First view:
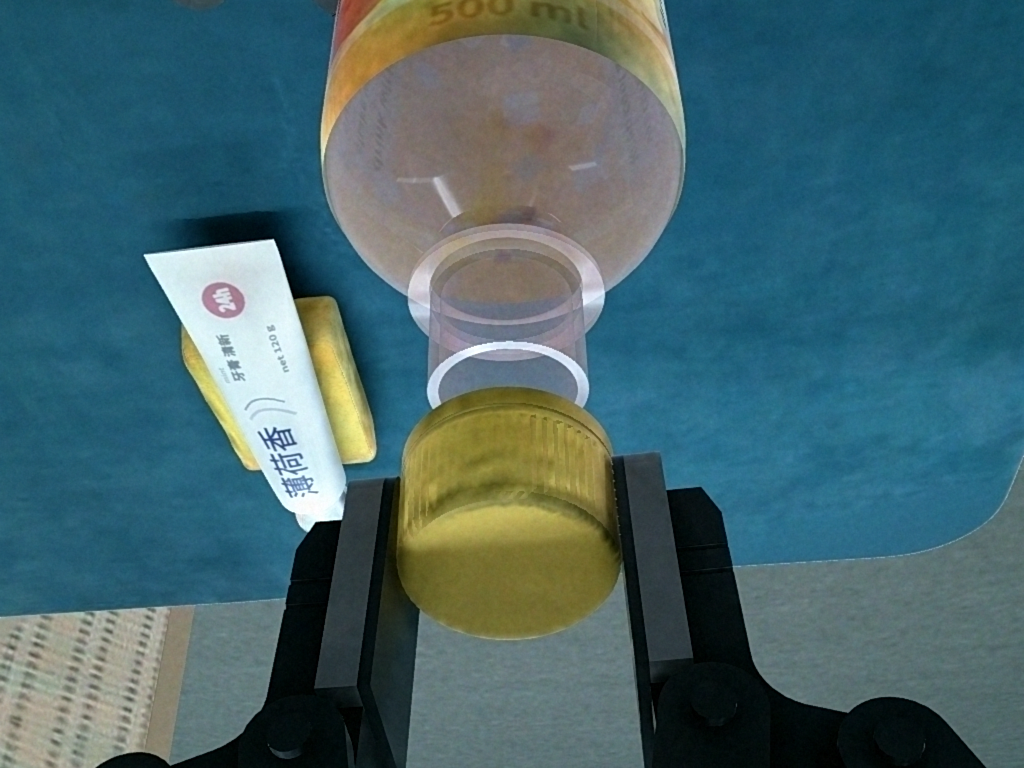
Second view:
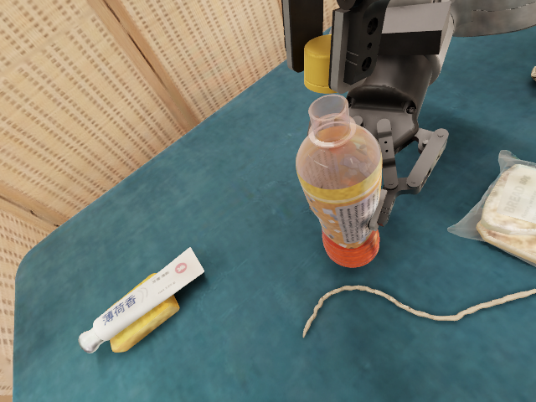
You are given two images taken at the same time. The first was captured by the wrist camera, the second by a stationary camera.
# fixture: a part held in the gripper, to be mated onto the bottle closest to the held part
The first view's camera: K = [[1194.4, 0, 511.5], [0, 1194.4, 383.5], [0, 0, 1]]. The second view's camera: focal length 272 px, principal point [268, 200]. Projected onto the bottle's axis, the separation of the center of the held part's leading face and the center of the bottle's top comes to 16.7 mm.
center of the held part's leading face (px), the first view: [508, 467]
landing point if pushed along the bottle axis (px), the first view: [507, 375]
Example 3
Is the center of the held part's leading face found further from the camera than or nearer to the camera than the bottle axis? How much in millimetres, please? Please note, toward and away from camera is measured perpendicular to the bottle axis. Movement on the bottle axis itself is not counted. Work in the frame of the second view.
further, 2.3 mm
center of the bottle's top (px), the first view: [508, 393]
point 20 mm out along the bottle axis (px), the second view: [322, 79]
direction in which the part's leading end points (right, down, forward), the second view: [0.12, 0.64, 0.76]
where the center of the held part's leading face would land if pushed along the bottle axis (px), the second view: [333, 103]
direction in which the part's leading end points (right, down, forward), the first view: [-0.01, -0.64, 0.76]
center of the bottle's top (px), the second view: [327, 107]
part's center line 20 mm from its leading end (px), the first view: [509, 573]
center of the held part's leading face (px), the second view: [329, 80]
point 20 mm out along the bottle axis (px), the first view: [508, 502]
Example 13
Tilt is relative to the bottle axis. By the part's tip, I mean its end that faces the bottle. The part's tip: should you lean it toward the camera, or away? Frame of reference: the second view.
away
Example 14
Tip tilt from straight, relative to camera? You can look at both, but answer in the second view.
6° toward the camera.
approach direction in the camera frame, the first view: [-0.01, -0.80, 0.60]
